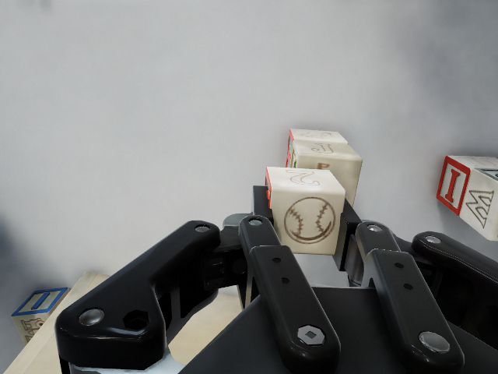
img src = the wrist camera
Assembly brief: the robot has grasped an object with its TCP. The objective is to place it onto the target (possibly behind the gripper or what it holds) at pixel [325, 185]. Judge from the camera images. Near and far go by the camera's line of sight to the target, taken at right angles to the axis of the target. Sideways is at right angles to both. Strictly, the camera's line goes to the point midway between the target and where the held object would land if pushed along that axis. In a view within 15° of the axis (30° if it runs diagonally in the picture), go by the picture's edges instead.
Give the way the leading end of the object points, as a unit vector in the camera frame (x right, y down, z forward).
[-0.02, -0.34, 0.94]
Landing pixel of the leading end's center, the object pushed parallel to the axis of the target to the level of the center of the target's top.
(294, 194)
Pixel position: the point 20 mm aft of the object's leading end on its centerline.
(300, 213)
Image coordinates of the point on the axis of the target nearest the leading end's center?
(326, 187)
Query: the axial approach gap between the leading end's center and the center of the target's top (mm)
2.5
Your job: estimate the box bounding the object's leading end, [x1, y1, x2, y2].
[261, 165, 329, 225]
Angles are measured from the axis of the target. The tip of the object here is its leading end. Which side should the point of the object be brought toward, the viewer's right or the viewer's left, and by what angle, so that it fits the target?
The viewer's right, 3°
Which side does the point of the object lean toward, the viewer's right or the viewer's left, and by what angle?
The viewer's left, 3°
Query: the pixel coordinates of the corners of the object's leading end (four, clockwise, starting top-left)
(266, 165), (329, 169), (321, 225), (261, 222)
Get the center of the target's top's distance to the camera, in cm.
17.7 cm
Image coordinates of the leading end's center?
(294, 196)
